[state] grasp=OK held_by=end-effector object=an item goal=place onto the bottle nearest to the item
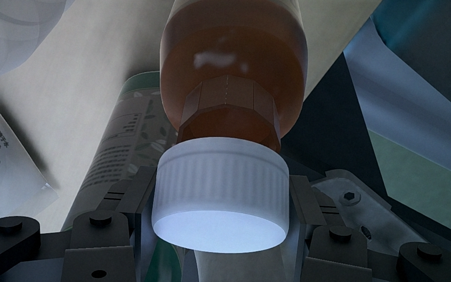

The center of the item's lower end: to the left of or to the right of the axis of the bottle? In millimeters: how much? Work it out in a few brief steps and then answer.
Leading end at (223, 166), bottle at (227, 148)
Gap along the axis ≈ 9.4 mm
Pushed straight on, it lands at (225, 147)
Its miss has a component of 2.5 px to the left
Scale that way ≈ 3.18 px/mm
Offset = 2.5 / 3.18 = 0.8 mm
So: 0.8 mm left
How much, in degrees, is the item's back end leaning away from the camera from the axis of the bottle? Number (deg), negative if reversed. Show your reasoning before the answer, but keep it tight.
If it were straight, the item would be seen about 40° from end-on
It's seen about 64° from end-on
Its back end leans 64 - 40 = 24° further from the camera, so its leading end points nearer to the camera
So: 24
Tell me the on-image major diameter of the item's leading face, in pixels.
129
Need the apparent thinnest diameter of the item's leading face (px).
57
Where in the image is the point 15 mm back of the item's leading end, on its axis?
(220, 214)
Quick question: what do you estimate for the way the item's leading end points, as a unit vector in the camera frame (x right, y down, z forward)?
[0.05, -0.88, 0.48]
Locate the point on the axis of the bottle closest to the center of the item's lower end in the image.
(226, 167)
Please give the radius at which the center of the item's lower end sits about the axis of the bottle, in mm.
0.8
